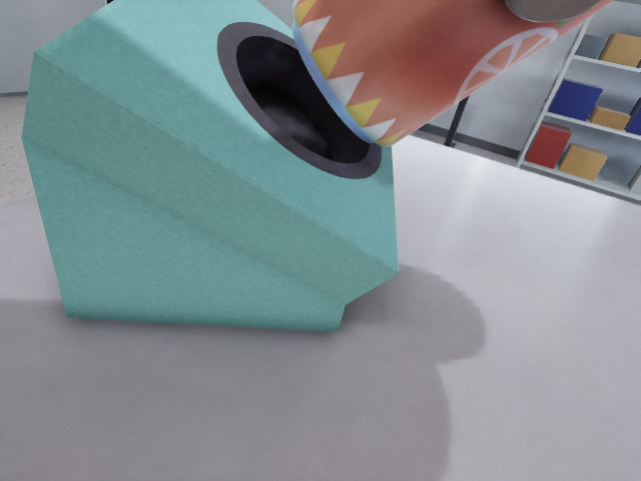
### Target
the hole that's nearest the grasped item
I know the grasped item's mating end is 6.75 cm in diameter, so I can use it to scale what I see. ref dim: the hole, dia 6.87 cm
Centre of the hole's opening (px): [310, 98]
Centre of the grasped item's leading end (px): [335, 85]
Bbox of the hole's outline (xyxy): [236, 35, 369, 163]
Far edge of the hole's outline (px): [330, 74]
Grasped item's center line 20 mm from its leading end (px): [375, 54]
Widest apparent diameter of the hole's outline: 169 px
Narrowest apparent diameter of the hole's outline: 73 px
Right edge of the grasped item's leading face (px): [372, 141]
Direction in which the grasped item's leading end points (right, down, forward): [-0.78, 0.45, 0.43]
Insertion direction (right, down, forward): [-0.60, 0.49, 0.63]
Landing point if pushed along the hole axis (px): [319, 104]
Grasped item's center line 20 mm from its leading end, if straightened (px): [367, 46]
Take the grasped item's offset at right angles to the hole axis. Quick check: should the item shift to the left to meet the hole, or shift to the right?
It should shift to the left.
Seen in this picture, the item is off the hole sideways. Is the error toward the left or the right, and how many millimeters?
Toward the right, 4.7 mm
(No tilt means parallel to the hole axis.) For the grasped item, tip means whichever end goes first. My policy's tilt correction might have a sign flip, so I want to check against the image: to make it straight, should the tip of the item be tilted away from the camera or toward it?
The tip should be tilted away from the camera.
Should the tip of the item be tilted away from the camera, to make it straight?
Yes
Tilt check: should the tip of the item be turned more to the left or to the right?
right
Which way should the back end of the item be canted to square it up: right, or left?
It should be canted left.
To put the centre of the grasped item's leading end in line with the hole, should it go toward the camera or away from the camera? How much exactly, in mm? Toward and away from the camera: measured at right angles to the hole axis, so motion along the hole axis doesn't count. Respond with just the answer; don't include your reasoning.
Toward, 2.1 mm
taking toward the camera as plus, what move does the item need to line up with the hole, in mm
+2.1 mm
